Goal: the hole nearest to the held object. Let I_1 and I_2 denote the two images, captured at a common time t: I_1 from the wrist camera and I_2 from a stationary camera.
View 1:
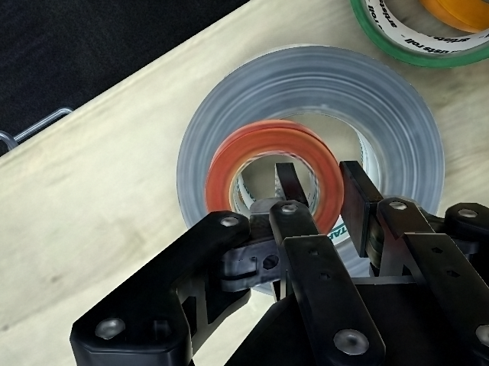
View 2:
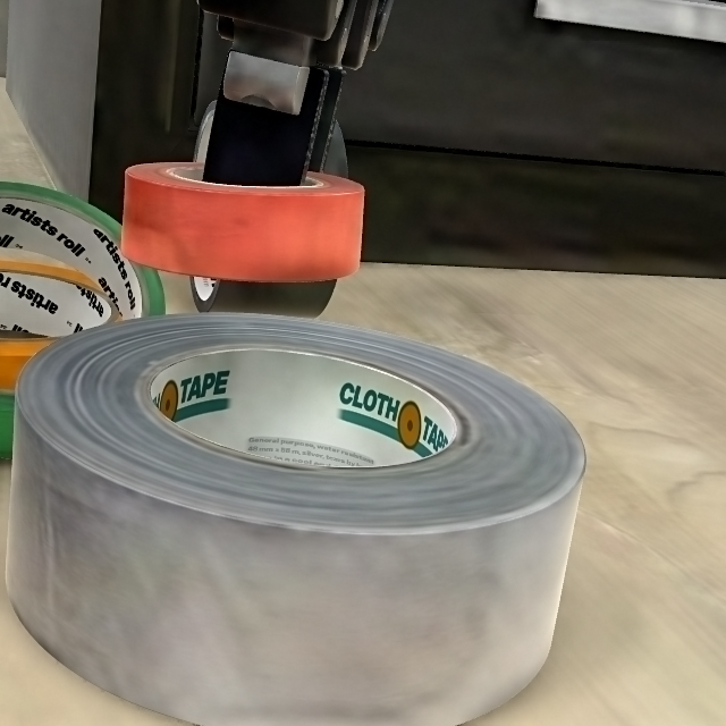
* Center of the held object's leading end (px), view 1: (272, 181)
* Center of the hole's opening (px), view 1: (306, 185)
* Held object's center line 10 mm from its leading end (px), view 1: (274, 188)
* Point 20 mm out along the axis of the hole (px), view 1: (309, 200)
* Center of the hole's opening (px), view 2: (303, 403)
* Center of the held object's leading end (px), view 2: (240, 259)
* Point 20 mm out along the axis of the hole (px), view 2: (314, 327)
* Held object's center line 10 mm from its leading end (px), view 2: (243, 215)
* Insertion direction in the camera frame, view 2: [-0.14, 0.94, 0.33]
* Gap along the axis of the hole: 38.6 mm
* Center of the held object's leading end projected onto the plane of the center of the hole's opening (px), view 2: (223, 416)
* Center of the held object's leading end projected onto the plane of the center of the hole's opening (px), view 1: (272, 156)

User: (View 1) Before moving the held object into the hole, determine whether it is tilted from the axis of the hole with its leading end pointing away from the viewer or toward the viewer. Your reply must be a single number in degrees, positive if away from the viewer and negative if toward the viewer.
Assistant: 3

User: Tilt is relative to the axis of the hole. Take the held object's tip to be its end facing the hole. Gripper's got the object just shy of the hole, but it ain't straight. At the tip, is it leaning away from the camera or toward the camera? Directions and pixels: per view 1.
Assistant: Away

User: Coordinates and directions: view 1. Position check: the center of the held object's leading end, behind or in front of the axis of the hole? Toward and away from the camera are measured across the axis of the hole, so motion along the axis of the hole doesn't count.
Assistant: In front

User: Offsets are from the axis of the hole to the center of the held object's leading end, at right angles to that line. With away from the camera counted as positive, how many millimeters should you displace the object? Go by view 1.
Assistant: 18.2 mm

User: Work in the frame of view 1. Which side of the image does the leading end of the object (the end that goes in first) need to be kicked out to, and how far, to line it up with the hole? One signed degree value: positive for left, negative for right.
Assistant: -5°

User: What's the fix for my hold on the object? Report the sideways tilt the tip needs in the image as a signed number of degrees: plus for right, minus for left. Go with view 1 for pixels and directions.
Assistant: 5°
